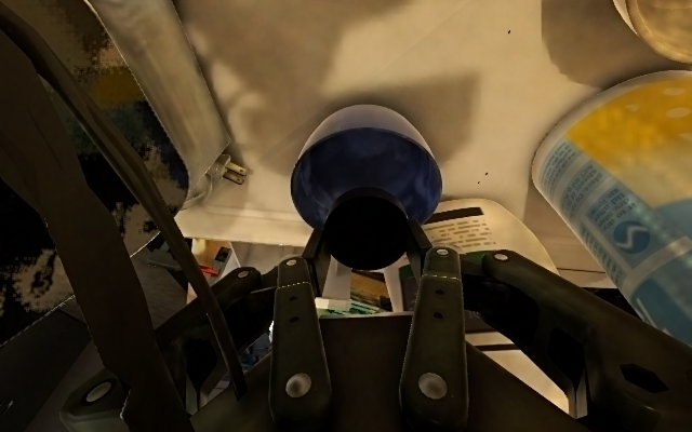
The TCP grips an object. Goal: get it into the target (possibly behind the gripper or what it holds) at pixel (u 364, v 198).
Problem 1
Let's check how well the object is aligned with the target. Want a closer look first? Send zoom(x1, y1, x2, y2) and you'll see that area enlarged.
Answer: zoom(230, 0, 550, 320)
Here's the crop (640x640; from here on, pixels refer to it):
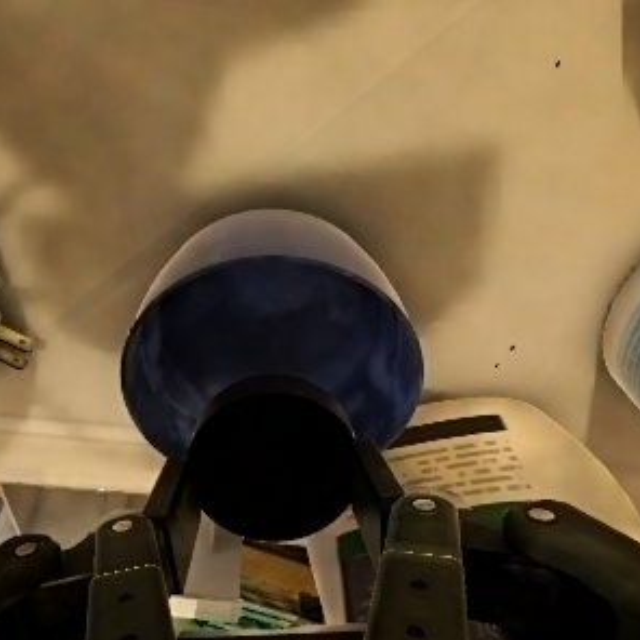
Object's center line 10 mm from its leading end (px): (272, 465)
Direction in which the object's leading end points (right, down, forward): [0.07, -0.45, 0.89]
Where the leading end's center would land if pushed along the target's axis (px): (271, 385)
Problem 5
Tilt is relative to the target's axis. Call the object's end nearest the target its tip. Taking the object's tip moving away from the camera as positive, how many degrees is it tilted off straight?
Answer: 18°
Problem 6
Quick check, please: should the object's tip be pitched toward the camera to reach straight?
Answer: Yes
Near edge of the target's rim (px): (266, 260)
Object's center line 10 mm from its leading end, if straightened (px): (272, 473)
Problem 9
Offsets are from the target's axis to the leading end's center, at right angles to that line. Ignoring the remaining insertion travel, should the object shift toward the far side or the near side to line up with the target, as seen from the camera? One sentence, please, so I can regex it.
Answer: It should shift toward the far side.
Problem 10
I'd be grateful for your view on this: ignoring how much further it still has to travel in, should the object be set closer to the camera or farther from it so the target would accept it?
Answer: farther
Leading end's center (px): (272, 448)
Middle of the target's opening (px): (268, 397)
